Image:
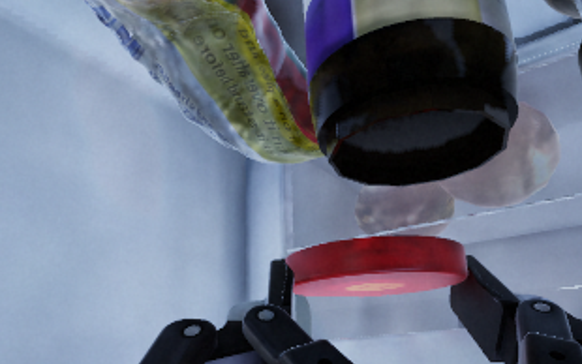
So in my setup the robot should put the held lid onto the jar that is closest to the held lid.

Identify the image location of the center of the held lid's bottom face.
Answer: (371, 256)
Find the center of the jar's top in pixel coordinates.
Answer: (415, 154)
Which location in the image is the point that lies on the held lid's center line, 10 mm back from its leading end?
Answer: (374, 284)
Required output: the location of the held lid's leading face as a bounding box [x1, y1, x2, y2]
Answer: [284, 234, 464, 272]
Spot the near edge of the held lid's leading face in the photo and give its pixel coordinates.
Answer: (363, 236)
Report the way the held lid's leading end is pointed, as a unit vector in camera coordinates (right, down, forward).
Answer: [-0.04, -0.96, 0.28]
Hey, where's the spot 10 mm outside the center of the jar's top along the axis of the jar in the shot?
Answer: (419, 183)
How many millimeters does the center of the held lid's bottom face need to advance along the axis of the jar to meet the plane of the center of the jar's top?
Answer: 28.0 mm
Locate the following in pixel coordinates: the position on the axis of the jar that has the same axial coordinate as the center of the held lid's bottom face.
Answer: (425, 237)
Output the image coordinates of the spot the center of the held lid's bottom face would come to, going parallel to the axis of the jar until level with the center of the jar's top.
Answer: (365, 185)
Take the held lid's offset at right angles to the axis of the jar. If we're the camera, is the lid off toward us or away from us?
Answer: away from us
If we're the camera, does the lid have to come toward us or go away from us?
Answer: toward us
